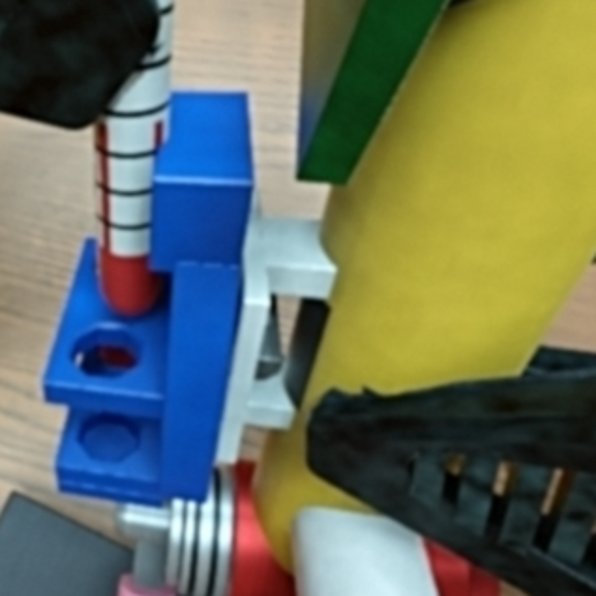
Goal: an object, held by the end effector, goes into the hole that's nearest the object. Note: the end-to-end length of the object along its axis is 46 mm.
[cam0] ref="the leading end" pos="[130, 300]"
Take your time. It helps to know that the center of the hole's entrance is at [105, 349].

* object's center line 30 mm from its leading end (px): [130, 110]
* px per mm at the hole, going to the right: 6.8
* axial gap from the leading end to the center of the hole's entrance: 3.6 mm
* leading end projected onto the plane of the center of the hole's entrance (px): [129, 317]
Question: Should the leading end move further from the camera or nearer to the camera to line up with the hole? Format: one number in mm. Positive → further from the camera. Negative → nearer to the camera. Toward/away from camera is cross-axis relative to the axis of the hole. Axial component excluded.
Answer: -6.7
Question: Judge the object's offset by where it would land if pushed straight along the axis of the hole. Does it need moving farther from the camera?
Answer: No.
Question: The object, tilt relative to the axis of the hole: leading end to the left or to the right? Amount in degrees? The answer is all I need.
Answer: right, 0.5 degrees
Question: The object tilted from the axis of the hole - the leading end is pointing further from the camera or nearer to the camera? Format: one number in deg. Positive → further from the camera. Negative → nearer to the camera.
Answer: 0.3
